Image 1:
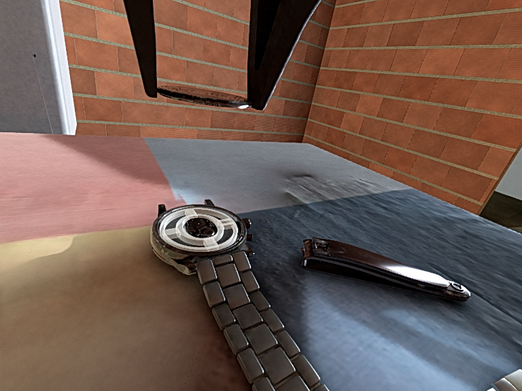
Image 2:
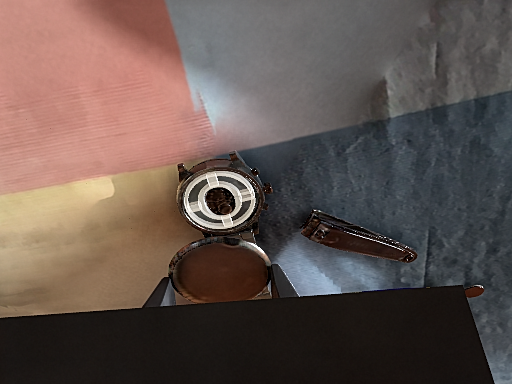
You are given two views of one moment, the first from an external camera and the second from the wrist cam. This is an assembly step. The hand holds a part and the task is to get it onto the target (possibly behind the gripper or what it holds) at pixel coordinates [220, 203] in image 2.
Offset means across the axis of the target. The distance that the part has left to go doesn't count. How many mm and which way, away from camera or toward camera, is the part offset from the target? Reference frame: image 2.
10.3 mm toward the camera.
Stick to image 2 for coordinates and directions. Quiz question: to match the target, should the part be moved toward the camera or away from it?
Away from it
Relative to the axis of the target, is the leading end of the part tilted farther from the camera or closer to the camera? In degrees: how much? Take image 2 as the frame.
1 deg closer
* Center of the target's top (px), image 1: (200,225)
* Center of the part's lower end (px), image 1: (206,99)
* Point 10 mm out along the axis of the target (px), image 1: (201,207)
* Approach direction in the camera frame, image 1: [-0.17, 0.90, 0.41]
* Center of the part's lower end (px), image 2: (220,272)
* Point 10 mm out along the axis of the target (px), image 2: (220,215)
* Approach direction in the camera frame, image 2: [-0.08, -0.59, 0.80]
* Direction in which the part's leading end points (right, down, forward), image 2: [-0.07, -0.61, 0.79]
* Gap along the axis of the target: 56.0 mm
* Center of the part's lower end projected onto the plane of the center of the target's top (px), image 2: (219,186)
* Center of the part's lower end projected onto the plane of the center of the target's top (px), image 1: (198,214)
